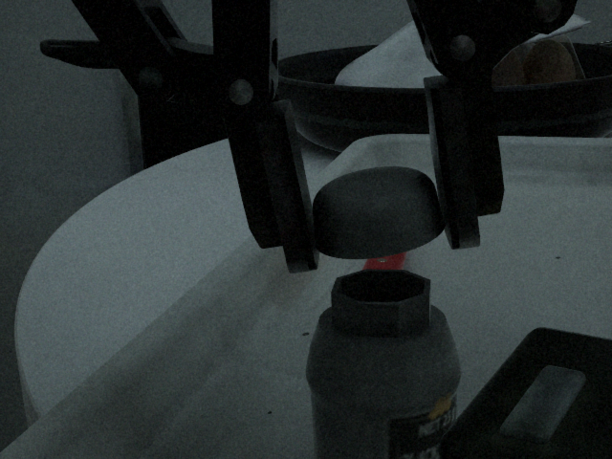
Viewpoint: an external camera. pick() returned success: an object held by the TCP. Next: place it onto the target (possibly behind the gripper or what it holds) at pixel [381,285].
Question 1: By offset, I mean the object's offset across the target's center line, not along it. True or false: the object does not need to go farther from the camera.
False

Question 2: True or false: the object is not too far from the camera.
True

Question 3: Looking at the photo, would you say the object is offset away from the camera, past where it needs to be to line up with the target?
No

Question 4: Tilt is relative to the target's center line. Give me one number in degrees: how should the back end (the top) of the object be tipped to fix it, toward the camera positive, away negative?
-3°

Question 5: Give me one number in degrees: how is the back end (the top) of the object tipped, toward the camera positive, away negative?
+3°

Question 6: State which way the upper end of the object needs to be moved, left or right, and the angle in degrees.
Right, 8 degrees
